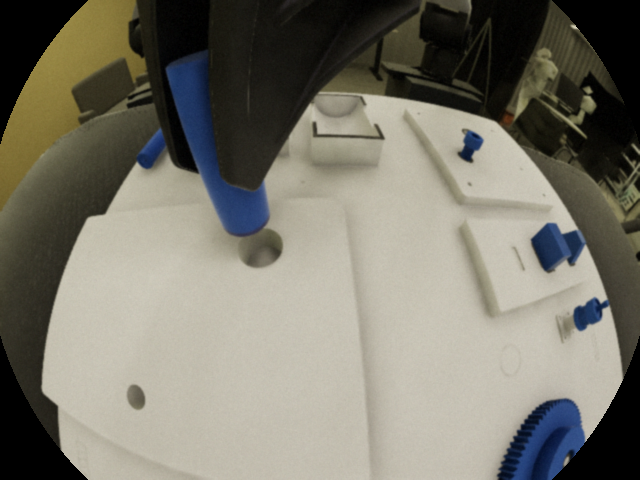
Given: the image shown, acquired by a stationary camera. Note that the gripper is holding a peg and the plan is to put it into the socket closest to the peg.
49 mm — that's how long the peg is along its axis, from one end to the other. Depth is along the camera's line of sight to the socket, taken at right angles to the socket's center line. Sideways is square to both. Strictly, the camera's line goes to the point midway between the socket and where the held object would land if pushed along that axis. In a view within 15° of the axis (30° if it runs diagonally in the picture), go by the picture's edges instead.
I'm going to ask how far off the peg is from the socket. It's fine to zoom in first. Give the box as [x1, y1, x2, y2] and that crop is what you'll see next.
[90, 0, 410, 320]
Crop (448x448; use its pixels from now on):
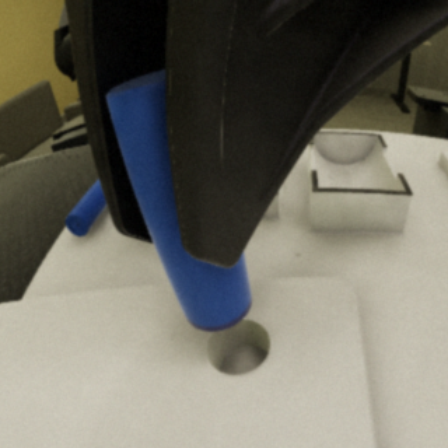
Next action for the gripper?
Move the peg 1.2 mm right and 2.8 mm towards the camera. Then guide it straight in.
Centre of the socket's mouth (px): (237, 345)
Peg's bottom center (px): (218, 303)
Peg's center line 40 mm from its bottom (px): (173, 132)
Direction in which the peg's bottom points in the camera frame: [-0.05, 0.56, 0.83]
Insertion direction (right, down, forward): [-0.03, 0.55, 0.83]
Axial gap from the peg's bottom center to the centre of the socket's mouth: 14.5 mm
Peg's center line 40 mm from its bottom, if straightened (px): (168, 134)
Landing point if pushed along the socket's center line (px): (230, 338)
